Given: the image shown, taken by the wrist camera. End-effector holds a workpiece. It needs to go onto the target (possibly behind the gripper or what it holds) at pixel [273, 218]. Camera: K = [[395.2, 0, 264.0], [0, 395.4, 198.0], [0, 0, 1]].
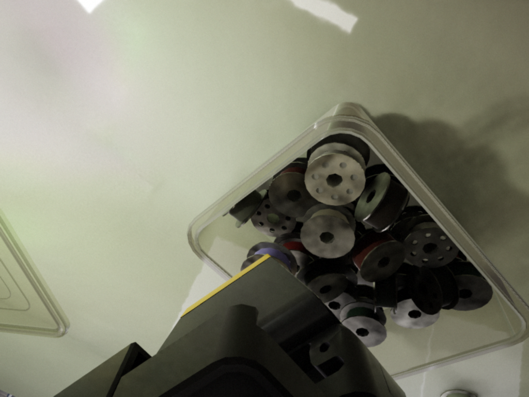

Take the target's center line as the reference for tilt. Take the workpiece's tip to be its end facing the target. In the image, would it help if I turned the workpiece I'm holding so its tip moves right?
No

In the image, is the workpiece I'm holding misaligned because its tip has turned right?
Yes

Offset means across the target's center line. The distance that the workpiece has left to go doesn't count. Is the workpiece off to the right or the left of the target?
It's off to the right.

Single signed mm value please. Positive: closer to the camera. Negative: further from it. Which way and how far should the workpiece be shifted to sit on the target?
4

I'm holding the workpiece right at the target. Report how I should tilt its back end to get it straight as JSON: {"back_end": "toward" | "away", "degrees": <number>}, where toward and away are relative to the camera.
{"back_end": "away", "degrees": 4}

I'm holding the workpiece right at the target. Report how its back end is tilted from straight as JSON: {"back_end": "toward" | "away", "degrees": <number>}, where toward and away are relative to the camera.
{"back_end": "toward", "degrees": 4}
